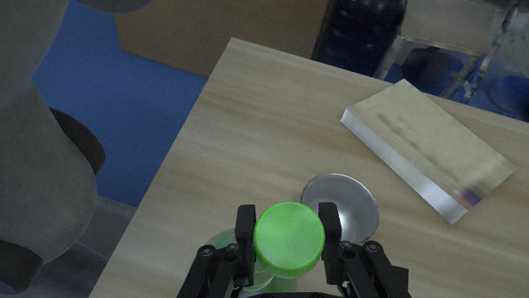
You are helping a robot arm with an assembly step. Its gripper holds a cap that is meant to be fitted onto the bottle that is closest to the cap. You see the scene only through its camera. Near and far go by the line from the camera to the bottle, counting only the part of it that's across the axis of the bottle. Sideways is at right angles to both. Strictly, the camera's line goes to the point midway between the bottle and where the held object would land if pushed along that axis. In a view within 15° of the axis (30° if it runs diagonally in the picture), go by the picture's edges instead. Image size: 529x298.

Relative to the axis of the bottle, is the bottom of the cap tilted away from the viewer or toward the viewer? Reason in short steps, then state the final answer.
Bottom at (288, 244)
10 mm back along its center line: (288, 238)
If it were straight, that would be at (292, 235)
The difference has a component of 4.5 px toward the viewer
At about 2.14 px/mm, that's 4.5 / 2.14 = 2.1 mm
Its top leans asin(2.1 / 10) = 12° that way, so its bottom points away from the viewer
So: Away

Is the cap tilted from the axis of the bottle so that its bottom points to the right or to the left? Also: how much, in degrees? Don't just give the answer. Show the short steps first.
Bottom at (288, 244)
10 mm back along its center line: (288, 238)
If it were straight, that would be at (292, 235)
The difference has a component of 3.0 px to the left
At about 2.36 px/mm, that's 3.0 / 2.36 = 1.3 mm
Its top leans asin(1.3 / 10) = 7° that way, so its bottom points to the right
So: Right, 7°

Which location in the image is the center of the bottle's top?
(255, 248)

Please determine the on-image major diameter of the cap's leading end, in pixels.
68 px

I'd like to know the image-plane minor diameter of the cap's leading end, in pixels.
66 px

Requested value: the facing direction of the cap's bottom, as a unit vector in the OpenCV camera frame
[0.06, 0.47, 0.88]

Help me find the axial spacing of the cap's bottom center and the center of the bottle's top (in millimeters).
6.7 mm

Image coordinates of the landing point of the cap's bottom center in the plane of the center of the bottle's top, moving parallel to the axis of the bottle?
(285, 249)
